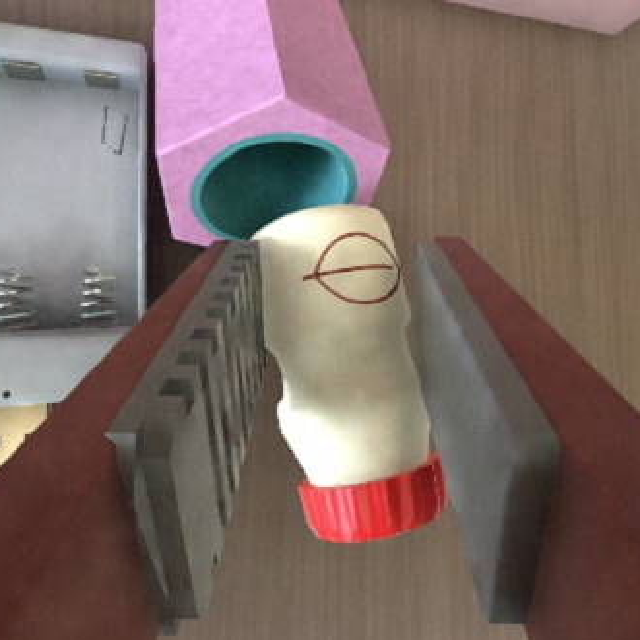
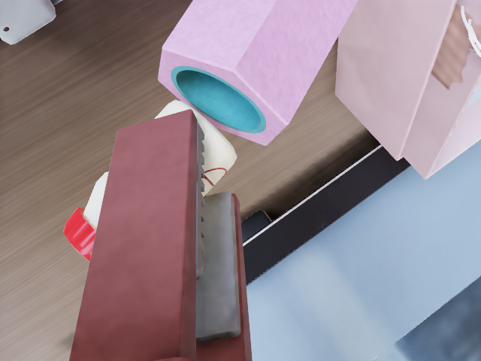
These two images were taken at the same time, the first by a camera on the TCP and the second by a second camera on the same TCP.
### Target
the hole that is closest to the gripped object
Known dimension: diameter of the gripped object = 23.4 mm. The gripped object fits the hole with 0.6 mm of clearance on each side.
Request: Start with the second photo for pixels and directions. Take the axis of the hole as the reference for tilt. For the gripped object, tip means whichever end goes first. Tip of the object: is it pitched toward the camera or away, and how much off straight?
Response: Toward, 12.3°

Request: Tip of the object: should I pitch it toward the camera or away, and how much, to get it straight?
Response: Away, 12.3°

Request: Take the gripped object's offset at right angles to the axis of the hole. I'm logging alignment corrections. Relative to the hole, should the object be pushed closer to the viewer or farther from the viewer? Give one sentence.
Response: It should be pushed closer to the viewer.

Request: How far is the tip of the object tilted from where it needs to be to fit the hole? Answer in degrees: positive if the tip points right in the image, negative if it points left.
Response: +11.2°
